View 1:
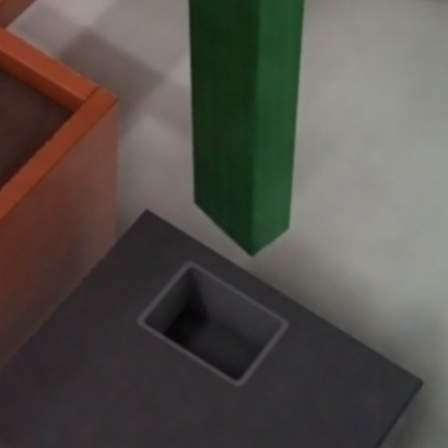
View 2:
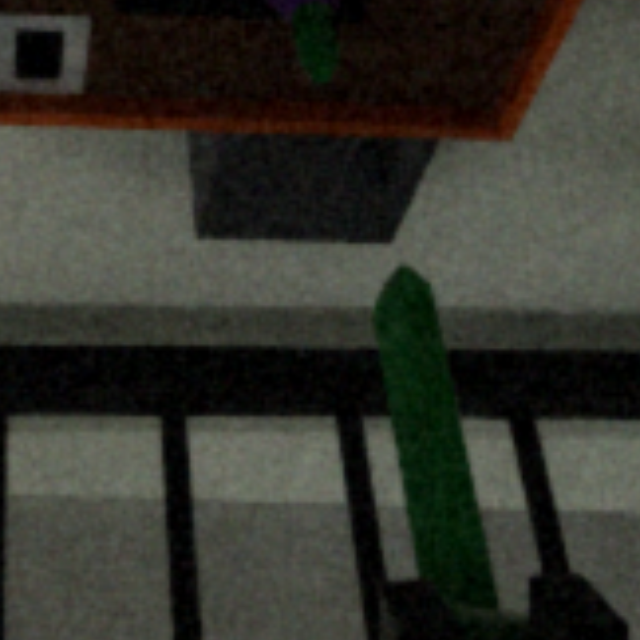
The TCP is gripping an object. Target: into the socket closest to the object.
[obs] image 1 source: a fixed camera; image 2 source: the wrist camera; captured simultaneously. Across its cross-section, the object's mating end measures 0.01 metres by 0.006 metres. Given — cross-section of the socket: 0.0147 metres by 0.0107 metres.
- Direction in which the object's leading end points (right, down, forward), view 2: [-0.02, -0.75, 0.66]
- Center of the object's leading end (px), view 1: [241, 238]
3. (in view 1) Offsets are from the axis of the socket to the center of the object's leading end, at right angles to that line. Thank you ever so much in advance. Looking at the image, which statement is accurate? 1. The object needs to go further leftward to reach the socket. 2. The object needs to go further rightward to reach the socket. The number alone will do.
1
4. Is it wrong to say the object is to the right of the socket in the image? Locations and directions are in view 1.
No
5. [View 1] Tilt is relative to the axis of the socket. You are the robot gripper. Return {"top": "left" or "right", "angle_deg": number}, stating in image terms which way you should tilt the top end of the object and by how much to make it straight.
{"top": "right", "angle_deg": 4}
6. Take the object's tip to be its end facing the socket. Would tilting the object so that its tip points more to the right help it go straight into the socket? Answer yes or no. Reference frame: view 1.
no
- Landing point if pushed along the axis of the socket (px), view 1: [226, 331]
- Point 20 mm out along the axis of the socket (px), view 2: [397, 253]
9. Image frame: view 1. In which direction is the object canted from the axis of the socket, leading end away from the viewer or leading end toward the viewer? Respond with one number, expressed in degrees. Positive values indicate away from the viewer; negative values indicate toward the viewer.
-1
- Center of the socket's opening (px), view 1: [213, 322]
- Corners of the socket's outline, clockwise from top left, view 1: [190, 265], [284, 323], [237, 382], [142, 322]
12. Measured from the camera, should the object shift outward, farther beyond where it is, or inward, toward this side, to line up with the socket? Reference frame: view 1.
Outward
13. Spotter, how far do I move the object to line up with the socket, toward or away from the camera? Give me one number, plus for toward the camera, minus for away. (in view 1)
-1.0 mm
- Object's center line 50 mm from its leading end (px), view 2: [450, 551]
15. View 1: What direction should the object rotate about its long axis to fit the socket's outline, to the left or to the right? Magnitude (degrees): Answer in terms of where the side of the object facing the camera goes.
Right, 13 deg
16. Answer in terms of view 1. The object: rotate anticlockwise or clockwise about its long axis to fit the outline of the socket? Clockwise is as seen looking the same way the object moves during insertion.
Anticlockwise
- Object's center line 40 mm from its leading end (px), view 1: [245, 5]
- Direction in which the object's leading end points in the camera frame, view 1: [-0.14, 0.53, 0.84]
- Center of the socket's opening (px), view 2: [380, 159]
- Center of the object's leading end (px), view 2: [396, 274]
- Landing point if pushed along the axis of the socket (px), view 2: [377, 166]
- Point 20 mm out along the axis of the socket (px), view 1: [225, 241]
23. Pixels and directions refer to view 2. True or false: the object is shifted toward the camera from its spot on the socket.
False
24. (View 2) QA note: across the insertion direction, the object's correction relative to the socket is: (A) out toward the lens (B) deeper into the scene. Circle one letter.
A
